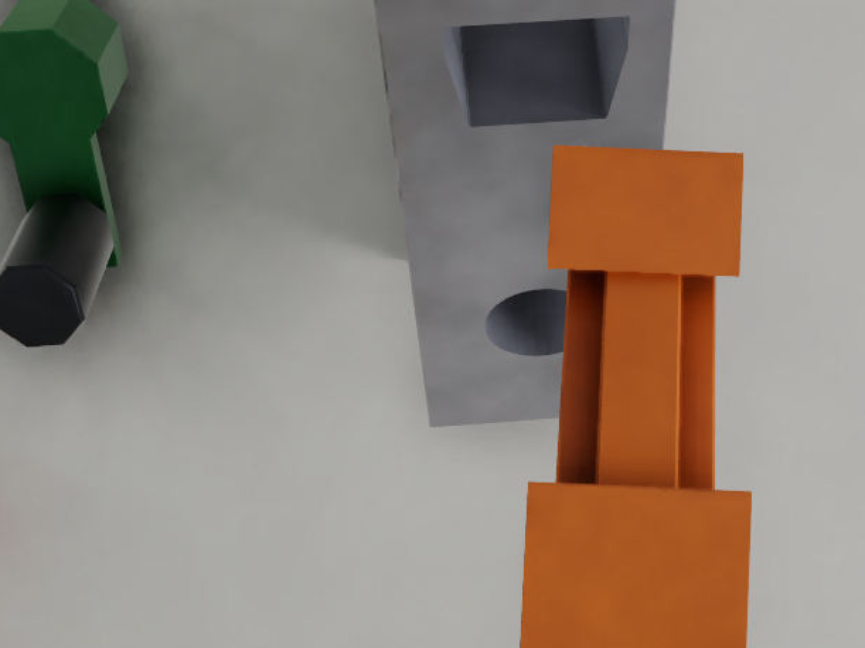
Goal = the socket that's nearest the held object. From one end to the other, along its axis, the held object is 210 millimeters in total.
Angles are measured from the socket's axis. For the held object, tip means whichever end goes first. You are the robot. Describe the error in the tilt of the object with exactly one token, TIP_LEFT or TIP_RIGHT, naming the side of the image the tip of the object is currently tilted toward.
TIP_RIGHT

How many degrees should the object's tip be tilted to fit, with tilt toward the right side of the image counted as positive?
-8°

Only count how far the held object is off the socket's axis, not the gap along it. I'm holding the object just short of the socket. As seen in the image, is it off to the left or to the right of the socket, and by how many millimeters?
To the right, 10.4 mm

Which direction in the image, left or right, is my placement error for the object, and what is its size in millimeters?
Right, 10.4 mm

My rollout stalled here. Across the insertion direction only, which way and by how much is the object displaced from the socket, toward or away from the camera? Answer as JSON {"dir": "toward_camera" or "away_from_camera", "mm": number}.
{"dir": "toward_camera", "mm": 5.8}

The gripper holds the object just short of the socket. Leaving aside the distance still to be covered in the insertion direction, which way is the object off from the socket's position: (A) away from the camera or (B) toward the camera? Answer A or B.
B

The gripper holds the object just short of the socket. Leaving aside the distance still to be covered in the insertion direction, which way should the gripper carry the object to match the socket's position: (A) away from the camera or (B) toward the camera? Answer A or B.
A
